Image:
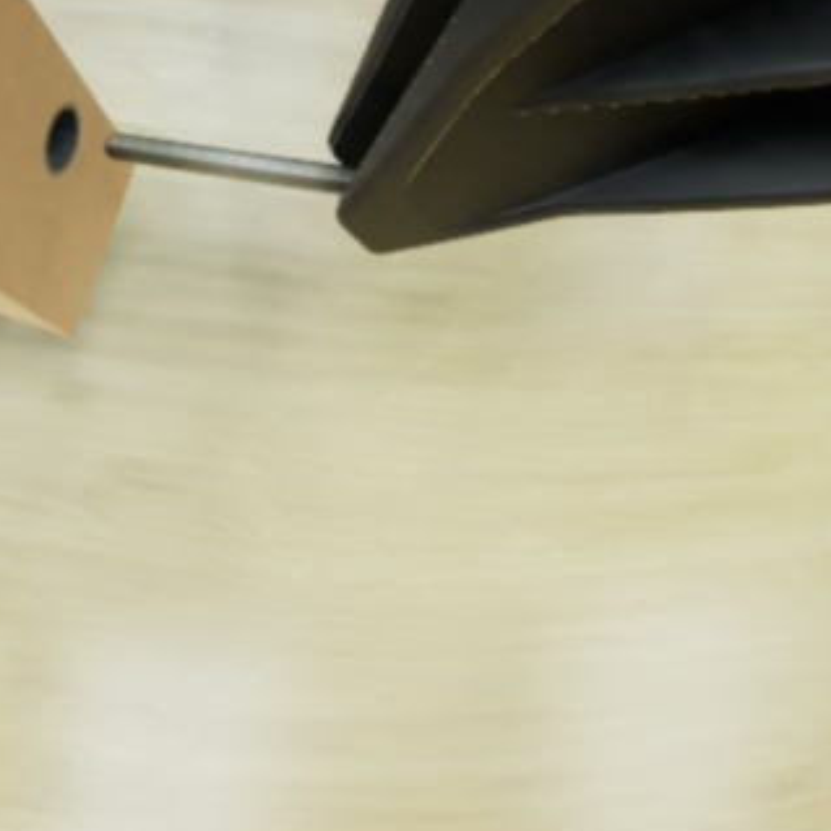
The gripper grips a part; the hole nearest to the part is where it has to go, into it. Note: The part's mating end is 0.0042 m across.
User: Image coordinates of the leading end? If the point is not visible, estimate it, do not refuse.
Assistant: [109, 145]

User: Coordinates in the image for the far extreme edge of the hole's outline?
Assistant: [75, 142]

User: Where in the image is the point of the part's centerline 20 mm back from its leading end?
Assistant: [230, 164]

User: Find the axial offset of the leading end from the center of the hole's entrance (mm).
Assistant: 8.1 mm

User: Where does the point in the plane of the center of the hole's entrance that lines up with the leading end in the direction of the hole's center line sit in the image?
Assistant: [63, 134]

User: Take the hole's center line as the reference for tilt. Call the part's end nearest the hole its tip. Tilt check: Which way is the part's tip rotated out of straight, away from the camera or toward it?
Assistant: The tip is rotated 3° away from the camera.

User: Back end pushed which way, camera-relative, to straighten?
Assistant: Away from the camera.

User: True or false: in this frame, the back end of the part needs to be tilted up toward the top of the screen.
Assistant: False

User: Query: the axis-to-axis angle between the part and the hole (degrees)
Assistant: 5°
